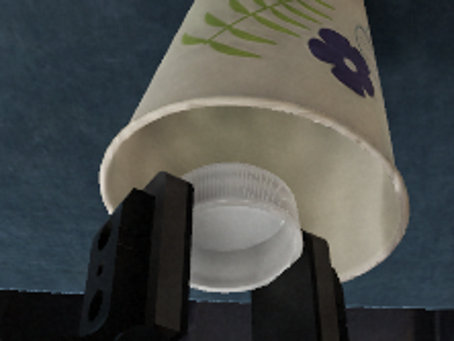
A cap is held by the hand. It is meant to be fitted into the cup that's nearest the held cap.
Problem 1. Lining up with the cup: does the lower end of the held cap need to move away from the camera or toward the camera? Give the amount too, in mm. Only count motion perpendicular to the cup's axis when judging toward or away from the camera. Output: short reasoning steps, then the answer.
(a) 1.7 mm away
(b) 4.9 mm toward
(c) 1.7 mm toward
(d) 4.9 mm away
Leading end at (227, 206), cup at (251, 212)
Gap along the axis ≈ 3.0 mm
Pushed straight in, it lands at (228, 196)
Its miss has a component of 12.5 px toward the camera
Scale that way ≈ 2.57 px/mm
Offset = 12.5 / 2.57 = 4.9 mm
Answer: d
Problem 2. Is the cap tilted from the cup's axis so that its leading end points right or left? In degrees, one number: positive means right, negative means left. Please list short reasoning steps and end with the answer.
Leading end at (227, 206)
10 mm back along its center line: (229, 239)
If it were straight, that would be at (220, 241)
The difference has a component of 8.0 px right
At about 4.49 px/mm, that's 8.0 / 4.49 = 1.8 mm
Its tail end leans asin(1.8 / 10) = 10° that way, so its leading end points left
Answer: -10
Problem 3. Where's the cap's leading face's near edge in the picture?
(232, 158)
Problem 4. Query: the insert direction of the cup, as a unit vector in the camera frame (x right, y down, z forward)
[0.13, -0.81, 0.58]
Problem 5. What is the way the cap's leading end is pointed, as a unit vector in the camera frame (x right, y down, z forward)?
[-0.06, -0.77, 0.64]
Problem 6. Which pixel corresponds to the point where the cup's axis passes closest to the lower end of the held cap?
(250, 222)
